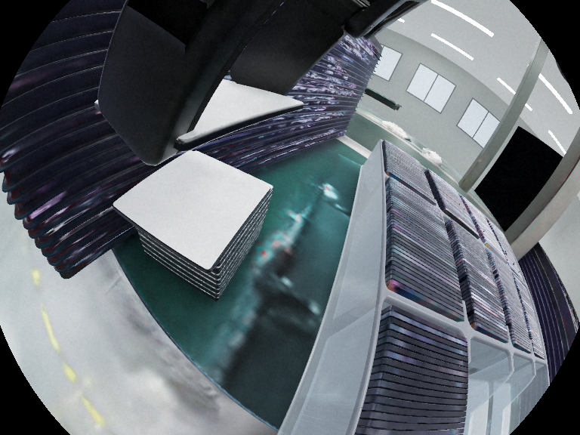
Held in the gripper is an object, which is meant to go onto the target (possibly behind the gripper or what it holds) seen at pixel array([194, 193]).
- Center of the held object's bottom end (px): (199, 99)
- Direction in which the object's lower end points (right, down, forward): [-0.25, 0.70, 0.67]
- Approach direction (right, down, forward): [-0.31, 0.68, 0.67]
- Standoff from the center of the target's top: 0.035 m
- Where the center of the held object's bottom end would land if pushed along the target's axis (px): (192, 192)
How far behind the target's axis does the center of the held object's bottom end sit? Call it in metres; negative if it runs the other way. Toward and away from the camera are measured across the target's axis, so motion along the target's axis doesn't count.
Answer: 0.000
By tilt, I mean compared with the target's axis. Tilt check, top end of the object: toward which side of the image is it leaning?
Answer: Left
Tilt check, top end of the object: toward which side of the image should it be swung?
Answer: Right
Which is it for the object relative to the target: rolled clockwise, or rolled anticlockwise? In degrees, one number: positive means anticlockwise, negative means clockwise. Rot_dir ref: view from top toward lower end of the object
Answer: -8
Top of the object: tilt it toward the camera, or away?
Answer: Toward
